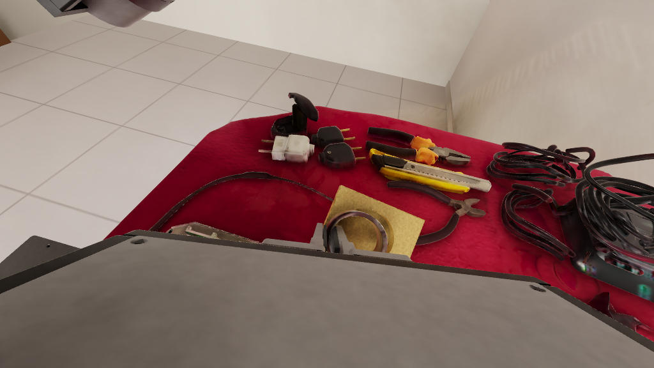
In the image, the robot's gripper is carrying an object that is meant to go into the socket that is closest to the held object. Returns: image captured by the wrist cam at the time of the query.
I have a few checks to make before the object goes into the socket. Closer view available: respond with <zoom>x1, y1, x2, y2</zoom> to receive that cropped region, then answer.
<zoom>280, 190, 420, 330</zoom>
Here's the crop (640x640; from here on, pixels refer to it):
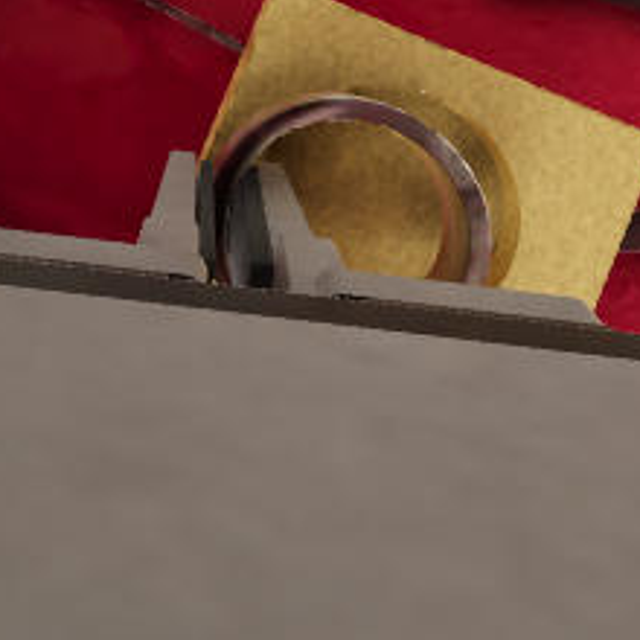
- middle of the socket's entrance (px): [388, 211]
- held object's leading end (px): [334, 216]
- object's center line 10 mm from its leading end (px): [342, 227]
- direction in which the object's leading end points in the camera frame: [-0.03, 0.03, 1.00]
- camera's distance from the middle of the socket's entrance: 19.8 cm
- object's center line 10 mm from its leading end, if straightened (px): [342, 227]
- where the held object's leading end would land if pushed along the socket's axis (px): [331, 213]

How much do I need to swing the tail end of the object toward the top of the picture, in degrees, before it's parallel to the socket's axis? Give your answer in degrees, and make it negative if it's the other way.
0

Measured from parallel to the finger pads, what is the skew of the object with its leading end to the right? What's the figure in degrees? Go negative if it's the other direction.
0
